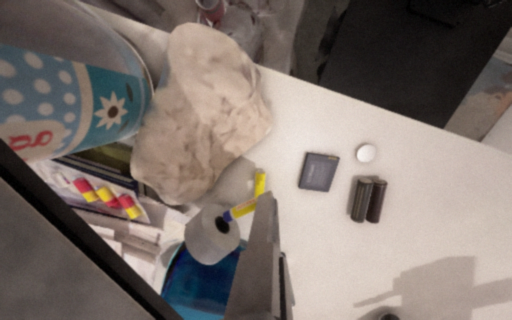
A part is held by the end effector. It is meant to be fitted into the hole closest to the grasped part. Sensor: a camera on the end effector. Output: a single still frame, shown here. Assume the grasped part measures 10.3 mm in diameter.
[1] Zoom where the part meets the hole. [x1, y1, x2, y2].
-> [180, 150, 280, 250]
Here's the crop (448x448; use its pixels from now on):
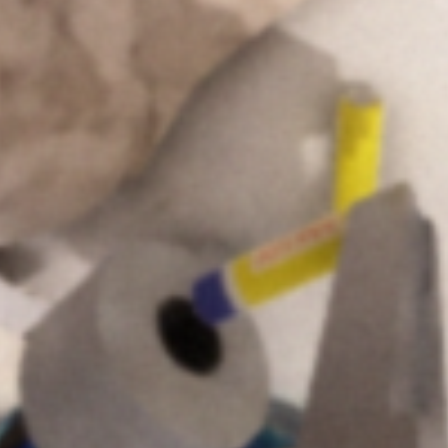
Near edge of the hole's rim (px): [170, 351]
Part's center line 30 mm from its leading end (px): [326, 246]
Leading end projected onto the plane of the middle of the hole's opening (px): [176, 323]
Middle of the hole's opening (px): [190, 334]
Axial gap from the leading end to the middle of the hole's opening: 7 mm
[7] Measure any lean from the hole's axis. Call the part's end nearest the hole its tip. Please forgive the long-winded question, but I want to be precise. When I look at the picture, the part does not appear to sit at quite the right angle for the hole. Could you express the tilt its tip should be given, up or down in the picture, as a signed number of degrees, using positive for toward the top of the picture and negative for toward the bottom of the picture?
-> -15°
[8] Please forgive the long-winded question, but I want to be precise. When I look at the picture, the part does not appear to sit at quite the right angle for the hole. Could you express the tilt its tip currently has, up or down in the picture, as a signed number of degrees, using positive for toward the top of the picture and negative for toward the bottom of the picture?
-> +15°
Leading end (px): [197, 305]
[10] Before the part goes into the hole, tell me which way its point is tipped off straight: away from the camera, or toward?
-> Toward
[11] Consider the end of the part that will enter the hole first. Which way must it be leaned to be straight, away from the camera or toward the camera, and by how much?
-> Away from the camera, 8°
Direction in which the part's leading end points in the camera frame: [-0.89, 0.44, 0.13]
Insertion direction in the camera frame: [-0.72, 0.66, 0.23]
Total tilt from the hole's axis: 17°
